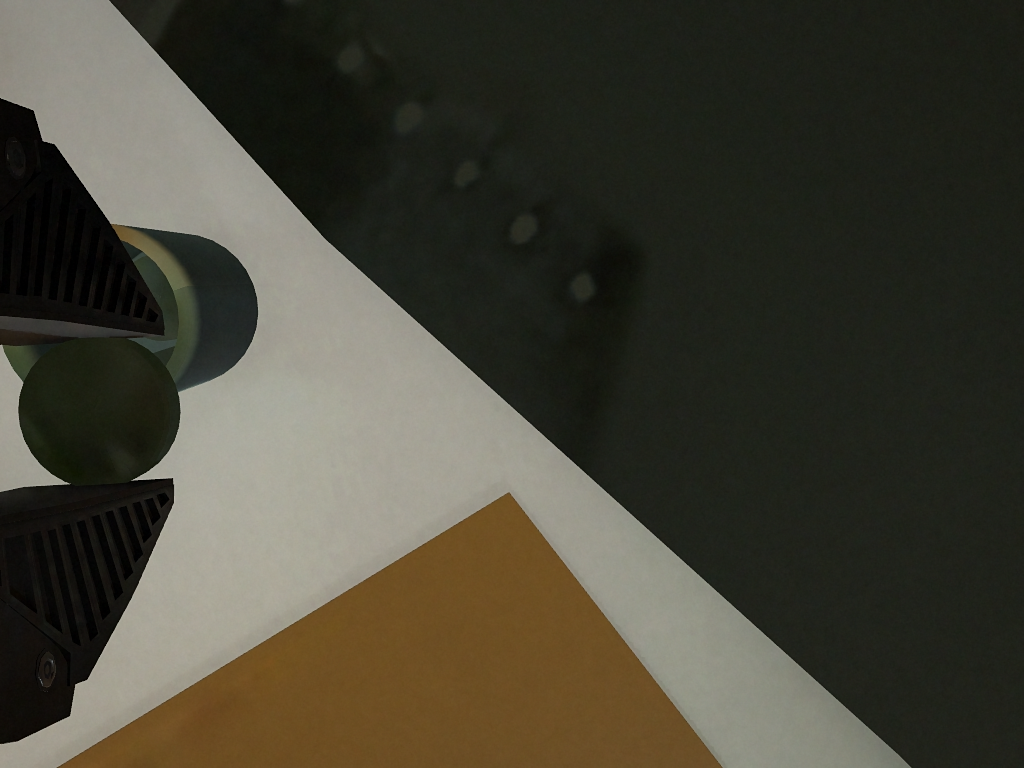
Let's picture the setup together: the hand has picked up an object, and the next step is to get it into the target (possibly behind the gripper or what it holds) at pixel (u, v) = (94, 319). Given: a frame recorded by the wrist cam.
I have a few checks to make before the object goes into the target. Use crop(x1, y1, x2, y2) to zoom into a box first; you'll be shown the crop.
crop(0, 100, 470, 570)
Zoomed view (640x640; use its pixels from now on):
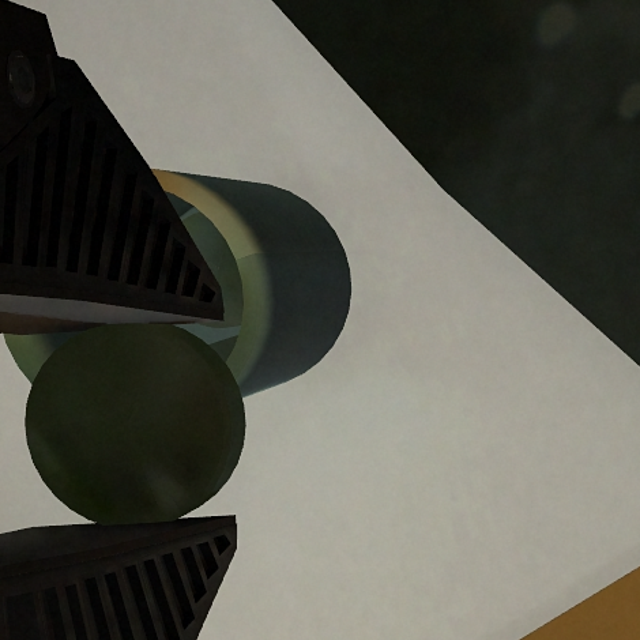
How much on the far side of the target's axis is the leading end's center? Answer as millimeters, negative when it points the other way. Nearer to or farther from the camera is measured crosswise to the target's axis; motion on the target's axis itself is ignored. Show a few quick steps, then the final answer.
Leading end at (146, 420), target at (128, 299)
Gap along the axis ≈ 25.7 mm
Pushed straight in, it lands at (204, 400)
Its miss has a component of 49.5 px nearer to the camera
Scale that way ≈ 6.93 px/mm
Offset = 49.5 / 6.93 = 7.1 mm
Answer: -7.1
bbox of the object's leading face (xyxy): [46, 319, 247, 519]
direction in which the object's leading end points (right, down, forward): [0.02, -0.11, 0.99]
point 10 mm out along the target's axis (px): (103, 301)
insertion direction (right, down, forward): [-0.01, -0.09, 1.00]
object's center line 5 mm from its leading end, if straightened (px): (133, 424)
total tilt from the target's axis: 2°
